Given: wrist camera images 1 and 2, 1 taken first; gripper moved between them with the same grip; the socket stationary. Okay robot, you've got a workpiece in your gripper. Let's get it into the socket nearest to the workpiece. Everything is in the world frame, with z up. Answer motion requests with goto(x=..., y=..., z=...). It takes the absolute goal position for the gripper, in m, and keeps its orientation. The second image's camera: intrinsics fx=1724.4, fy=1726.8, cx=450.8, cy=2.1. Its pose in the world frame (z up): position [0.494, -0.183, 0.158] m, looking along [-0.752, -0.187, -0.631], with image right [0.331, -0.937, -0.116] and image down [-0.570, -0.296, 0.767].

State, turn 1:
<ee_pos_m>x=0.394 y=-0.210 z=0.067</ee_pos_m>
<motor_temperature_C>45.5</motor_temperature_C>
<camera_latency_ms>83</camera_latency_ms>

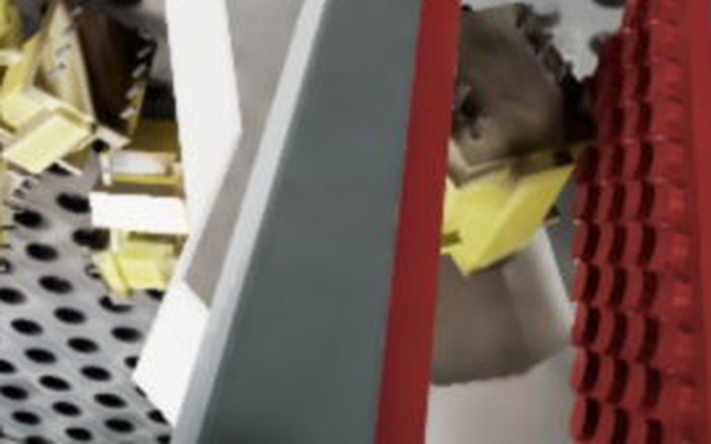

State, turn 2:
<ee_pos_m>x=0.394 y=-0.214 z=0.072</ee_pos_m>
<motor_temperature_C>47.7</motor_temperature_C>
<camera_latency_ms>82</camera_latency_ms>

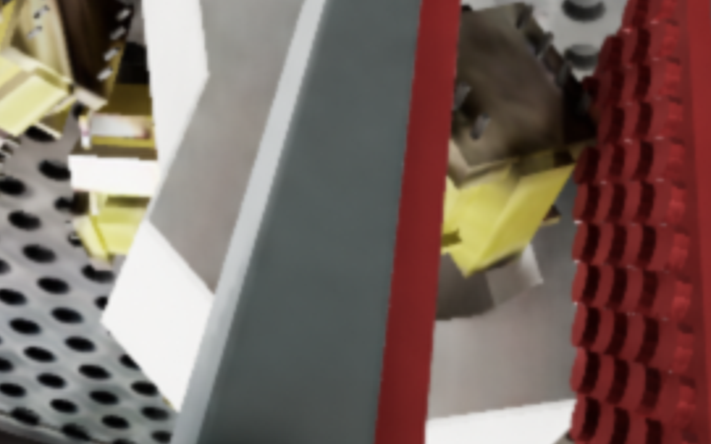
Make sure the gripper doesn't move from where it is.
goto(x=0.394, y=-0.214, z=0.072)
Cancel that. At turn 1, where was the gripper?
x=0.394 y=-0.210 z=0.067
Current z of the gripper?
0.072
